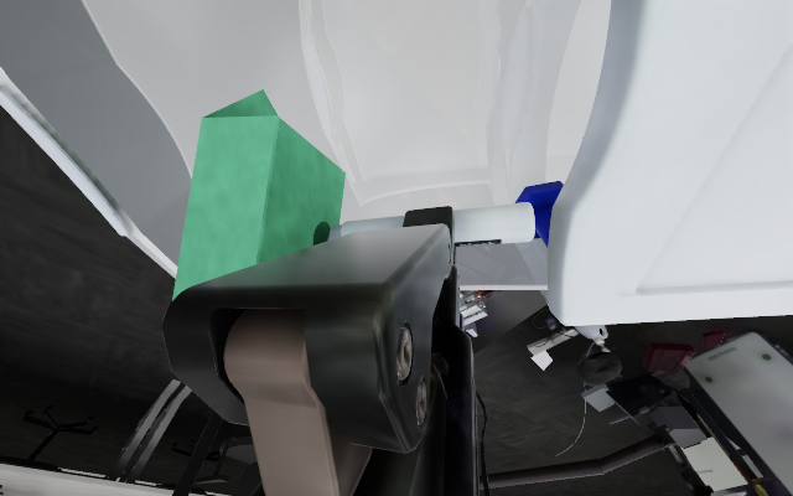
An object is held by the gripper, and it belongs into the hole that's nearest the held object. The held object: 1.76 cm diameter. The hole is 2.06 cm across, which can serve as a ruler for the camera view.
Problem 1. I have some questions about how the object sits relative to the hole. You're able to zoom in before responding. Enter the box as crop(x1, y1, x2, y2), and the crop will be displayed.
crop(240, 170, 370, 300)
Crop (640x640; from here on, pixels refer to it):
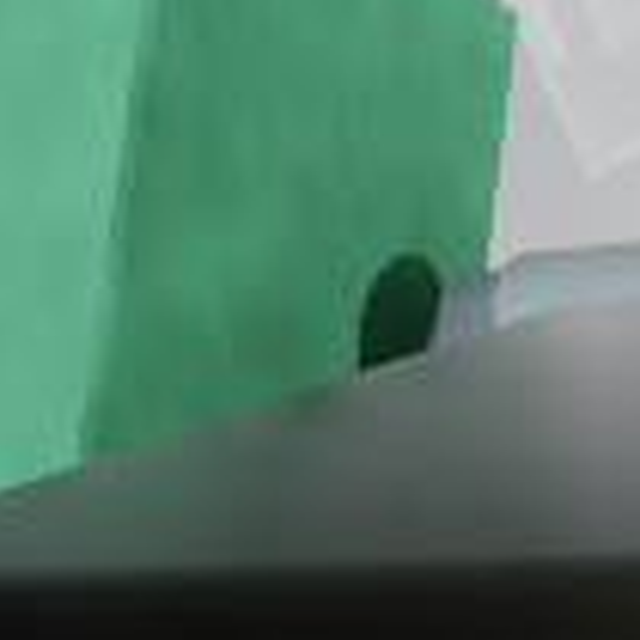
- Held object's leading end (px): (430, 342)
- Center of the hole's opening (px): (406, 343)
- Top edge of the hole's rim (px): (415, 253)
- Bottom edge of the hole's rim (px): (398, 434)
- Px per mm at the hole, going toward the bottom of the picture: 8.8
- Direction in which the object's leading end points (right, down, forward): [-0.95, 0.07, 0.29]
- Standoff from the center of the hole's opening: 4 mm
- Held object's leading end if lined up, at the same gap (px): (440, 347)
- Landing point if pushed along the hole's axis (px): (396, 339)
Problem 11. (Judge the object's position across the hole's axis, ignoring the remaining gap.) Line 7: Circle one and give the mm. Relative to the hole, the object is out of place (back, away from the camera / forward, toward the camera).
Forward, toward the camera, 2 mm
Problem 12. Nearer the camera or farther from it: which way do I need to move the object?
Farther from it.
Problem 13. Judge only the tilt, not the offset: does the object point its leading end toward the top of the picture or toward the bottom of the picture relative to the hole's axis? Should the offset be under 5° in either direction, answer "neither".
Down
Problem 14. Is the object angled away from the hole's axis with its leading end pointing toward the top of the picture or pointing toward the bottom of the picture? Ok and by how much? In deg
Down, 9°
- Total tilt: 10°
